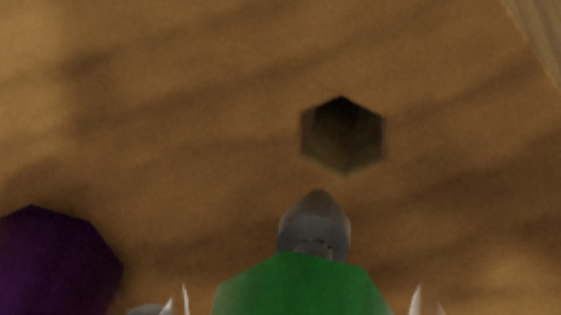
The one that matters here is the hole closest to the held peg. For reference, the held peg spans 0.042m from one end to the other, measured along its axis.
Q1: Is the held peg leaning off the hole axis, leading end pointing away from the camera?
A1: Yes

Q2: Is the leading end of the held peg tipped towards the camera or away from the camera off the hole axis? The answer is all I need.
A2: Away

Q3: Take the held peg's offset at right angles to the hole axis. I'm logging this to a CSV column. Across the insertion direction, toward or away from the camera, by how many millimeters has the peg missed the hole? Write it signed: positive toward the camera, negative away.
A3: 2.9

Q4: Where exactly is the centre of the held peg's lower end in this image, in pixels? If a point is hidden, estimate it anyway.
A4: (318, 199)

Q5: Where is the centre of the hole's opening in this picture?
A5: (341, 137)

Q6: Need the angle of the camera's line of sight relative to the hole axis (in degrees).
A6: 36

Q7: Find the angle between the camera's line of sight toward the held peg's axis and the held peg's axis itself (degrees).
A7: 29

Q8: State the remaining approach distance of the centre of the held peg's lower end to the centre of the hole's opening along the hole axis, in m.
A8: 0.0110 m

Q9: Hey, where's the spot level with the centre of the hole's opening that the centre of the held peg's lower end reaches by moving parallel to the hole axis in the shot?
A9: (343, 104)
